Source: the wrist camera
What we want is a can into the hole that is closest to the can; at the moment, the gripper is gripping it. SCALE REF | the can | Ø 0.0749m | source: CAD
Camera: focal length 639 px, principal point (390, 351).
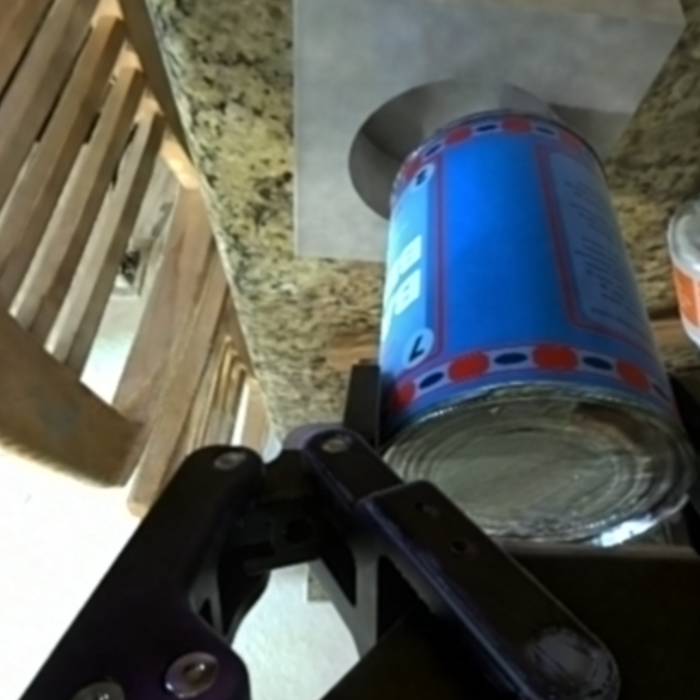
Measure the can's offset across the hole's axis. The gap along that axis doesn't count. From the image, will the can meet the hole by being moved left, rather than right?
Yes
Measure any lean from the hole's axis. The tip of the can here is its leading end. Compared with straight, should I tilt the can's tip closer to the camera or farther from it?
Closer to the camera.
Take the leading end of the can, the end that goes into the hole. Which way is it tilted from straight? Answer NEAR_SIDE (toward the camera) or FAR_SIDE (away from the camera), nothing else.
FAR_SIDE
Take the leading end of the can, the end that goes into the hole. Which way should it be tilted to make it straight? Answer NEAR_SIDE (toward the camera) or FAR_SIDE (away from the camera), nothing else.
NEAR_SIDE
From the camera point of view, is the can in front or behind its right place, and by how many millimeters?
Behind, 7 mm
